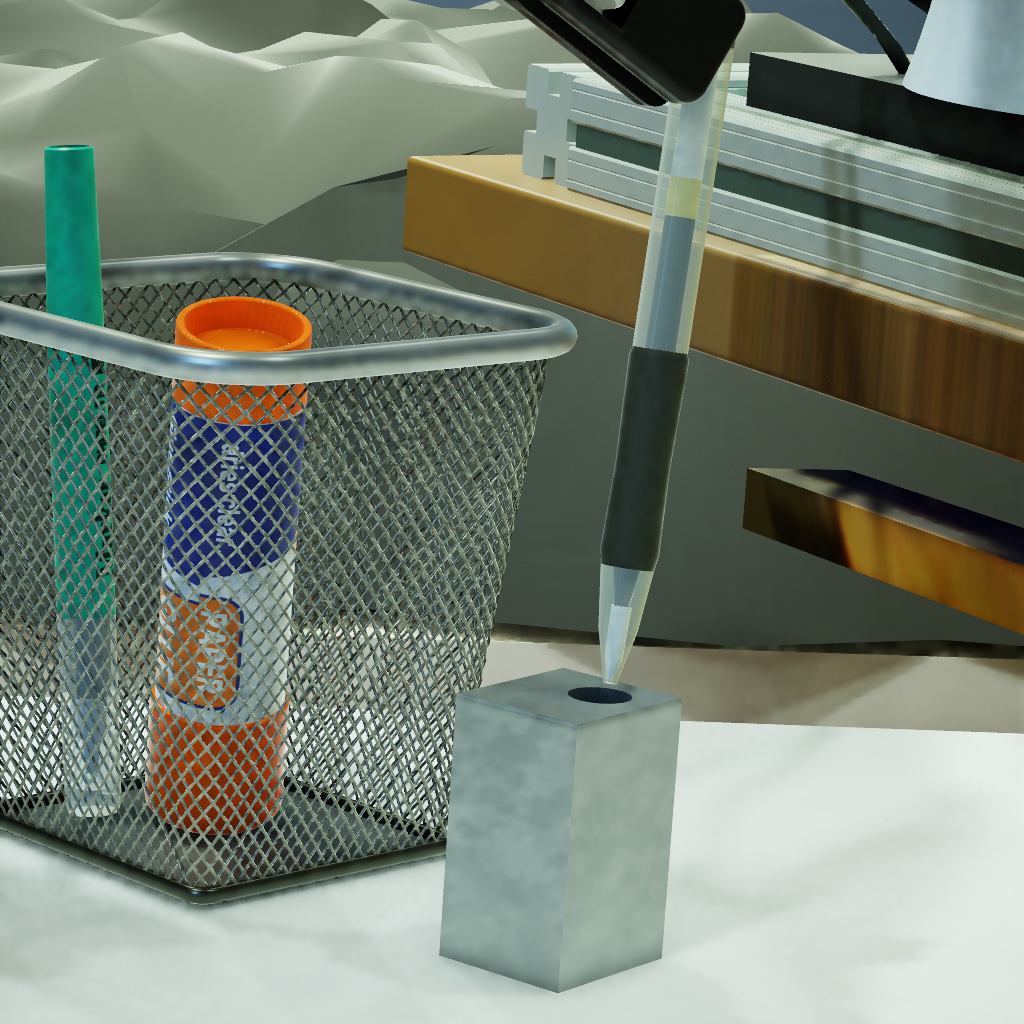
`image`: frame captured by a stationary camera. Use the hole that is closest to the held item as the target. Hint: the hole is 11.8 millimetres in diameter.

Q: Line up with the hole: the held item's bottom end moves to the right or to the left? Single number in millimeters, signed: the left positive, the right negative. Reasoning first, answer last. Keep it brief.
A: Bottom at (609, 683), hole at (599, 695)
Gap along the axis ≈ 2.0 mm
Pushed straight in, it lands at (609, 693)
Its miss has a component of 9.0 px to the right
Scale that way ≈ 5.49 px/mm
Offset = 9.0 / 5.49 = 1.6 mm
Answer: 1.6
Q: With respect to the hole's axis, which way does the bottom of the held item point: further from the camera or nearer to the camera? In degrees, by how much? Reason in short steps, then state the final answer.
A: If it were straight, the held item would be seen about 76° from end-on
It's seen about 85° from end-on
Its back end leans 85 - 76 = 9° further from the camera, so its bottom points nearer to the camera
Answer: Nearer, 9°
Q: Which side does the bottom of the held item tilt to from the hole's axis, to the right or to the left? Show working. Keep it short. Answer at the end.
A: Bottom at (609, 683)
50 mm back along its center line: (650, 412)
If it were straight, that would be at (629, 414)
The difference has a component of 20.9 px to the right
At about 5.53 px/mm, that's 20.9 / 5.53 = 3.8 mm
Its back end leans asin(3.8 / 50) = 4° that way, so its bottom points to the left
Answer: Left
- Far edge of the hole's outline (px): (600, 687)
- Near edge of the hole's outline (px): (599, 703)
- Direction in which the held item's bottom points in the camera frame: [-0.15, 0.99, 0.05]
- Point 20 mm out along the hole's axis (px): (607, 588)
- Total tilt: 10°
